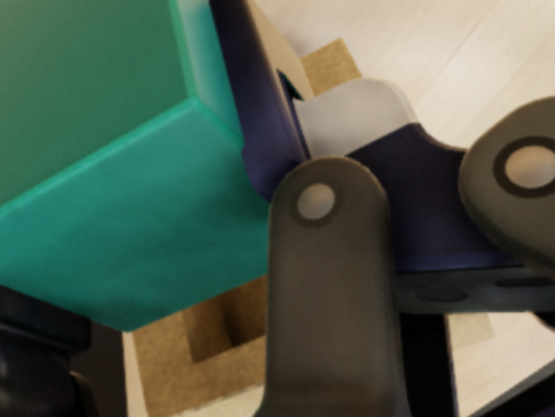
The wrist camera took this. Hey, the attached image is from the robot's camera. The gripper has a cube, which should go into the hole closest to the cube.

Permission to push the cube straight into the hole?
Not yet. Tilt the cube's back end 5° to the right and 3° toward the bottom of the picture, pivoting on its leading end. Twist it 3° anticlockwise, as seen from its back end. Move the cube 2 mm to the left and 1 mm toward the top of the picture. Then slide it straight in.
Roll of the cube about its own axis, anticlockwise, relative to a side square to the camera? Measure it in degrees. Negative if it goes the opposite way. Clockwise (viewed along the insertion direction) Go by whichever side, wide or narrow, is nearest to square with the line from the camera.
-32
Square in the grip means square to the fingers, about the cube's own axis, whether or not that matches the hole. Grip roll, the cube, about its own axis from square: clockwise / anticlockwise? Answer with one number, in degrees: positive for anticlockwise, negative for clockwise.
-1
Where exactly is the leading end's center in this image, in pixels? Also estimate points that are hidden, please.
[206, 188]
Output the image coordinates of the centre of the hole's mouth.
[254, 232]
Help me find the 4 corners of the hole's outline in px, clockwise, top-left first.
[152, 192], [310, 111], [389, 285], [193, 364]
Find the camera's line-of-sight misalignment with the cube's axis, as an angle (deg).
41
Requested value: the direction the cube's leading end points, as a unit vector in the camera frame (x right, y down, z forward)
[0.53, 0.43, 0.73]
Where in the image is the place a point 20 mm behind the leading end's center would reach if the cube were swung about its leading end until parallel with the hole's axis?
[153, 143]
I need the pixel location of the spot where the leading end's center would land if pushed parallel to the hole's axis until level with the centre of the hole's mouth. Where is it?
[262, 234]
